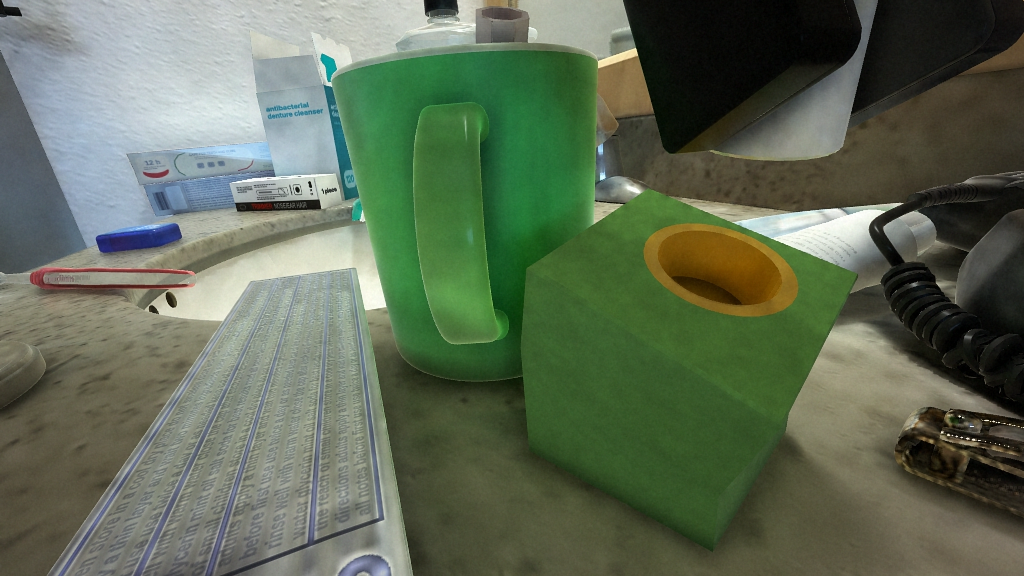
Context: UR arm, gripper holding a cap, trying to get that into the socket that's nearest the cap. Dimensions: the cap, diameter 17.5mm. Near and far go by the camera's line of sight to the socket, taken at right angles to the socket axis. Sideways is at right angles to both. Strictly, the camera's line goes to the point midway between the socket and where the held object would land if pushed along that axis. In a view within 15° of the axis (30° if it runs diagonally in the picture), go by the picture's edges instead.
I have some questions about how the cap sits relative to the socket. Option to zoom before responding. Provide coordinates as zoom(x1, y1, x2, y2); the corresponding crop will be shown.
zoom(560, 50, 900, 390)
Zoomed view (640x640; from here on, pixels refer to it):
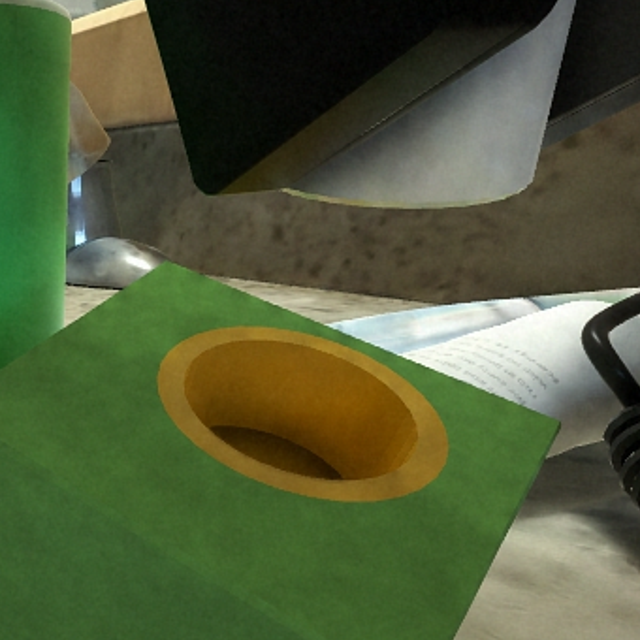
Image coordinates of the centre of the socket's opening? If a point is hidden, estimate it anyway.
x=296, y=402
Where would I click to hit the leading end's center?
x=384, y=179
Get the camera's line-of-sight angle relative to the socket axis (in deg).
57
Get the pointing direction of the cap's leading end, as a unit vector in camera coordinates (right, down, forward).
[0.06, 0.85, 0.52]
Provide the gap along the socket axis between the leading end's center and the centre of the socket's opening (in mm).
23
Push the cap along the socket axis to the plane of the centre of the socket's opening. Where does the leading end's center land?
x=277, y=416
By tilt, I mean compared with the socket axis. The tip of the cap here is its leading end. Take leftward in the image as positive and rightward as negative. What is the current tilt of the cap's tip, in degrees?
-11°
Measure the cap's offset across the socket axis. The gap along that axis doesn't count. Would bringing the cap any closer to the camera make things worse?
Yes
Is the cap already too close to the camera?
Yes
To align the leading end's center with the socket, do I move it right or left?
Right
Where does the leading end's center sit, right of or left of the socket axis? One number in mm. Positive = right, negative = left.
-1
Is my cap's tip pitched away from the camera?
No.
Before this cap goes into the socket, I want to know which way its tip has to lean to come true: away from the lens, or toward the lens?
Away from the lens
